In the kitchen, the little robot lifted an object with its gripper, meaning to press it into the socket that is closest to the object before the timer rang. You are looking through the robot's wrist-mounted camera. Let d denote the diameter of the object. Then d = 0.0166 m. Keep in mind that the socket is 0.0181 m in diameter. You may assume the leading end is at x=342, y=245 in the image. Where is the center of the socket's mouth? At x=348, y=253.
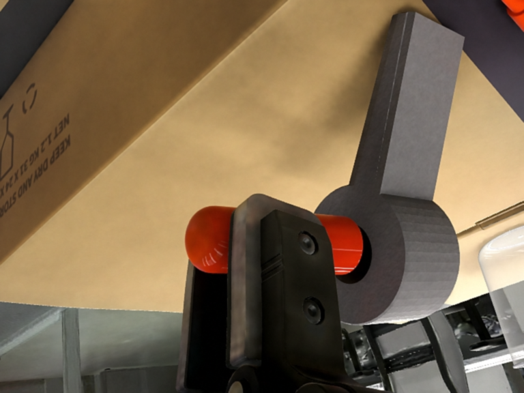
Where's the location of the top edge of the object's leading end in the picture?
x=343, y=216
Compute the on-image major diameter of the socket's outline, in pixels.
61 px
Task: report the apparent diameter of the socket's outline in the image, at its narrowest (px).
44 px
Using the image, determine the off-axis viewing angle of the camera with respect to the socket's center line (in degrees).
44 deg
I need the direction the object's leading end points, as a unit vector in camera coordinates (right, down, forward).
[0.82, 0.09, 0.56]
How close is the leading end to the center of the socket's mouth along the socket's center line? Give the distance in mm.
6.4 mm
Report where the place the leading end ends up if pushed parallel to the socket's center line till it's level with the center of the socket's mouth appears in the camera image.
x=357, y=245
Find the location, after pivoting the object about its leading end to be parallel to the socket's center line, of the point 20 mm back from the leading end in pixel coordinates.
x=288, y=242
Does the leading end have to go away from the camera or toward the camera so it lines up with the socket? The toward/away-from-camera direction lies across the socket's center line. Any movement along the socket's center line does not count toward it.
away
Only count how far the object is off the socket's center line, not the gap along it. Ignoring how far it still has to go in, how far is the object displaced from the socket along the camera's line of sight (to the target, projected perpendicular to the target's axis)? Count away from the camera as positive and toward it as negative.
-3.6 mm
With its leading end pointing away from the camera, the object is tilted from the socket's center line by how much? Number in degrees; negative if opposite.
-1
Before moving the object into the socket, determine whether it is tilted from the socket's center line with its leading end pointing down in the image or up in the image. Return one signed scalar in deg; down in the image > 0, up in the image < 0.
0
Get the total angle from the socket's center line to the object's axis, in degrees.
1 deg
